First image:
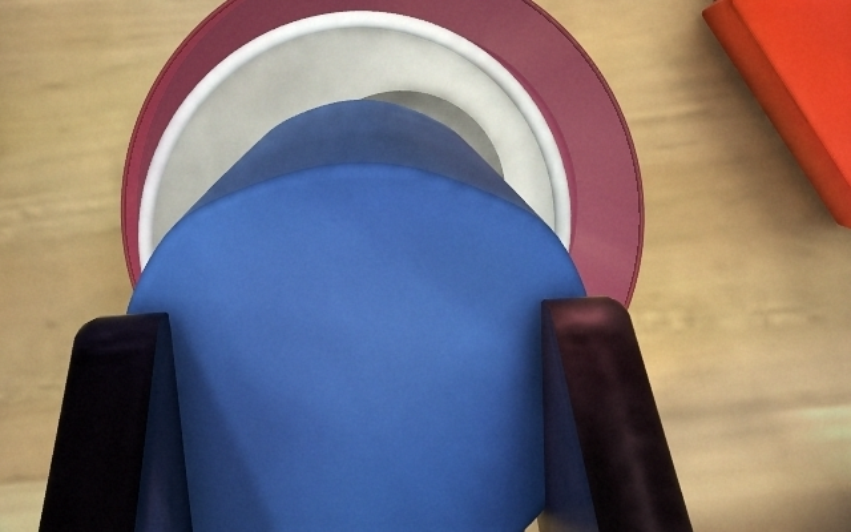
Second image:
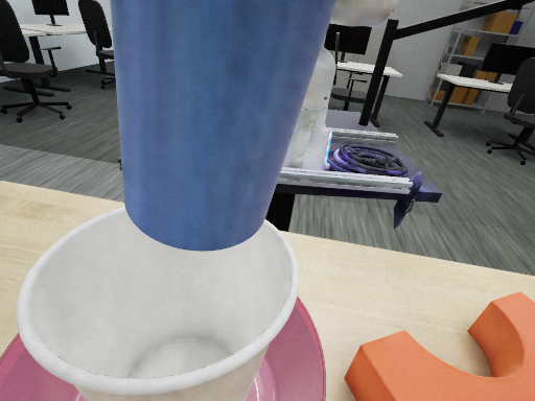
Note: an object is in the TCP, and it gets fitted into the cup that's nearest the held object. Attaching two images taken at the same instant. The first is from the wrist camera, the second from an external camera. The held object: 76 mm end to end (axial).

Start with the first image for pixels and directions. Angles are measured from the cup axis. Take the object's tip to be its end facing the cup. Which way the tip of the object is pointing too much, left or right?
It points too much to the left.
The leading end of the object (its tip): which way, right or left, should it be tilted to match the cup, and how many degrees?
Right, 9°
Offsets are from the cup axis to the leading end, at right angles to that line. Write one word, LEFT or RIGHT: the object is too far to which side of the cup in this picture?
RIGHT
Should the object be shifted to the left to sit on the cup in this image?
Yes
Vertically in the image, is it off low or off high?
High
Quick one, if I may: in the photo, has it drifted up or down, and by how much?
Up, 5.1 mm
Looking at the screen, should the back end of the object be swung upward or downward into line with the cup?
upward
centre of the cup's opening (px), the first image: (348, 235)
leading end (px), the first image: (363, 219)
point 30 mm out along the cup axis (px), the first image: (316, 258)
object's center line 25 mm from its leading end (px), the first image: (367, 254)
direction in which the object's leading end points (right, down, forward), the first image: [-0.08, -0.23, 0.97]
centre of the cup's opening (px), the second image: (176, 260)
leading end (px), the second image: (200, 200)
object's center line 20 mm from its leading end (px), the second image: (209, 140)
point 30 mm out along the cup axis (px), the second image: (171, 178)
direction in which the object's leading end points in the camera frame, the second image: [-0.26, 0.75, 0.61]
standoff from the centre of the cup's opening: 21.8 mm
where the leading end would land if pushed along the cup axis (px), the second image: (200, 254)
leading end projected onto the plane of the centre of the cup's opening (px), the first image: (380, 207)
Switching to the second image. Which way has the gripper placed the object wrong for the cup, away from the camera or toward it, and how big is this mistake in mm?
Away from the camera, 1.7 mm.
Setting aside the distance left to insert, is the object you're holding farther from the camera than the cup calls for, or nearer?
Farther
